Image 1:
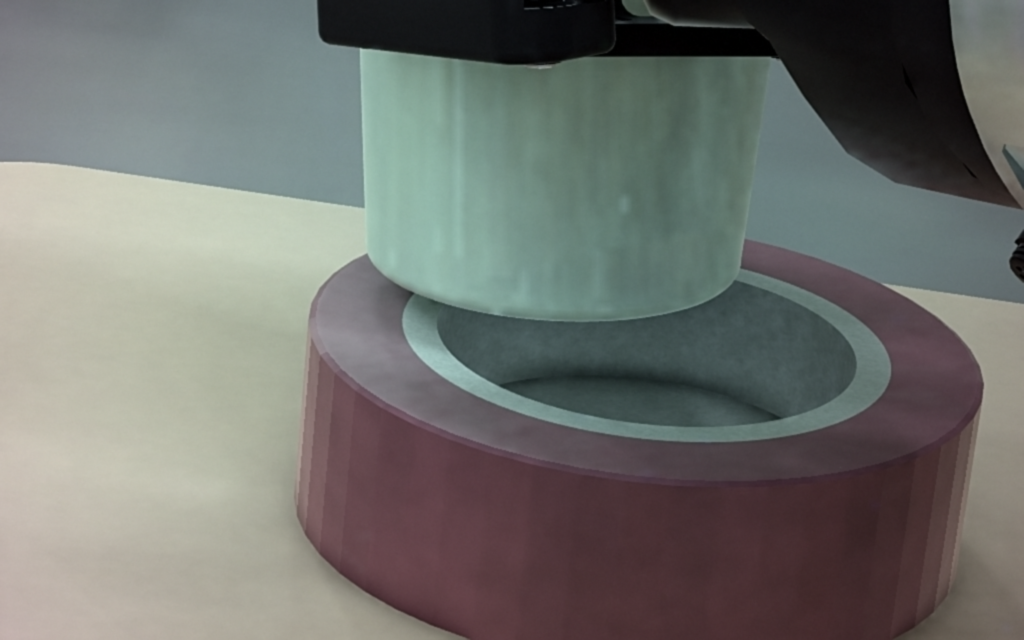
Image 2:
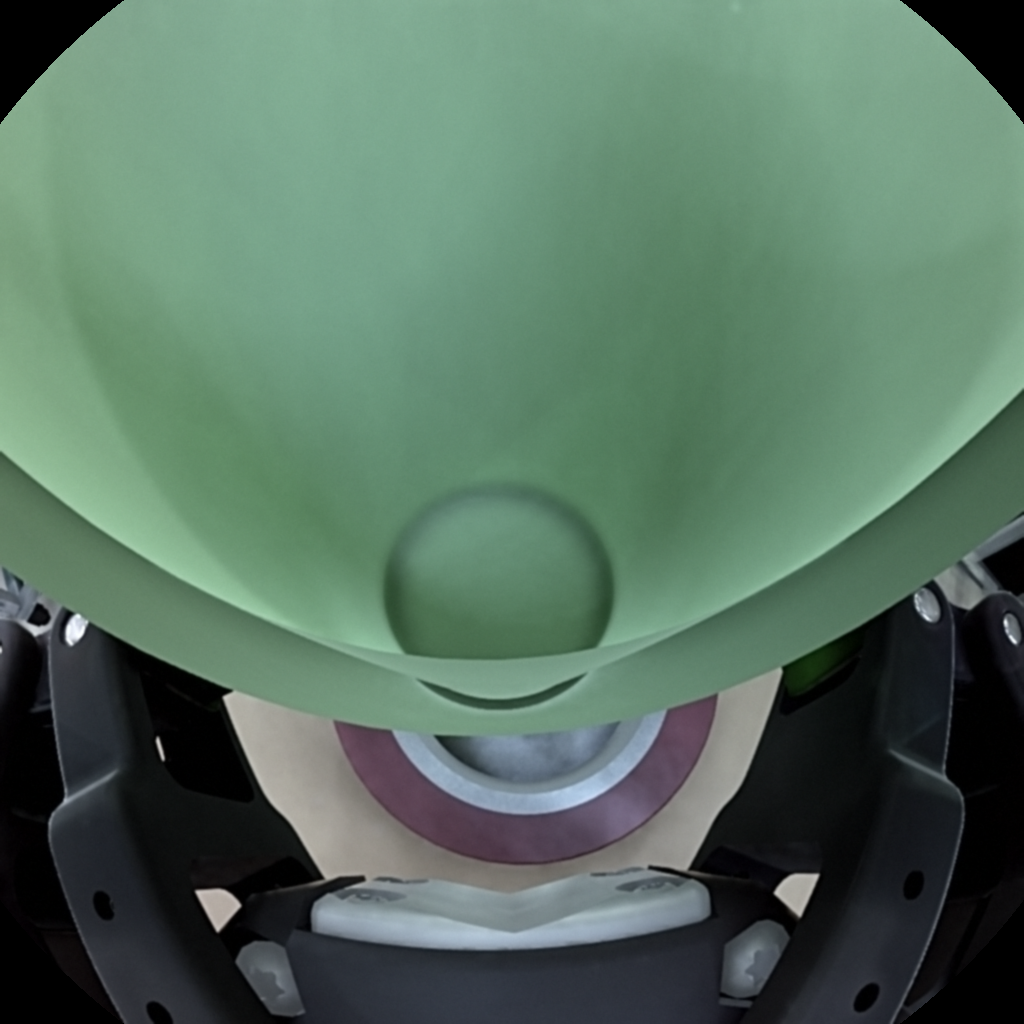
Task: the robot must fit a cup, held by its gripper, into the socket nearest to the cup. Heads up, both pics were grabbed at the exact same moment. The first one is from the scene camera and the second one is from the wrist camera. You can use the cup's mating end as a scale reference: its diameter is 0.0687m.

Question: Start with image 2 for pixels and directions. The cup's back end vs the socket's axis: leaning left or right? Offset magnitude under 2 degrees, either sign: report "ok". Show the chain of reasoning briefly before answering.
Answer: Leading end at (498,590)
50 mm back along its center line: (495,497)
If it were straight, that would be at (497,515)
The difference has a component of 2.6 px left
At about 5.81 px/mm, that's 2.6 / 5.81 = 0.4 mm
Its back end leans asin(0.4 / 50) = 0° that way
Answer: ok

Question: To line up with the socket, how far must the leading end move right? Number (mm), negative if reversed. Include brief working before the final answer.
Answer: Leading end at (498,590), socket at (528,666)
Gap along the axis ≈ 6.9 mm
Pushed straight in, it lands at (498,596)
Its miss has a component of 29.4 px left
Scale that way ≈ 3.52 px/mm
Offset = 29.4 / 3.52 = 8.4 mm
Answer: 8.4

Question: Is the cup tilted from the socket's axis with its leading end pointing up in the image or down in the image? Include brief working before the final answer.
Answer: Leading end at (498,590)
50 mm back along its center line: (495,497)
If it were straight, that would be at (497,515)
The difference has a component of 18.6 px up in the image
At about 5.24 px/mm, that's 18.6 / 5.24 = 3.5 mm
Its back end leans asin(3.5 / 50) = 4° that way, so its leading end points down in the image
Answer: Down

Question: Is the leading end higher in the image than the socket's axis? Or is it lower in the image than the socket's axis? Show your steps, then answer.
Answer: Leading end at (498,590), socket at (528,666)
Gap along the axis ≈ 6.9 mm
Pushed straight in, it lands at (498,596)
Its miss has a component of 69.9 px up in the image
Scale that way ≈ 3.43 px/mm
Offset = 69.9 / 3.43 = 20.4 mm
Answer: Higher

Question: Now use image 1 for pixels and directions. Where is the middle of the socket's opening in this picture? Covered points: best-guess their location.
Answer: (646,340)

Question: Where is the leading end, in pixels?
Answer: (552,264)

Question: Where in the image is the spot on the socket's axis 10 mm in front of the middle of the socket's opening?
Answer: (653,286)

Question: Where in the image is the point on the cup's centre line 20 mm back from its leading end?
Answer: (558,156)

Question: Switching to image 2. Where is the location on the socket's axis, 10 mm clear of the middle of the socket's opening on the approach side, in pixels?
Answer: (530,663)

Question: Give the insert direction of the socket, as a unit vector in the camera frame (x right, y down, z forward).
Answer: [-0.03, 0.42, 0.91]

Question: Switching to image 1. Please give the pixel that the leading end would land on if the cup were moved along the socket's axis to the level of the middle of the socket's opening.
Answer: (548,301)
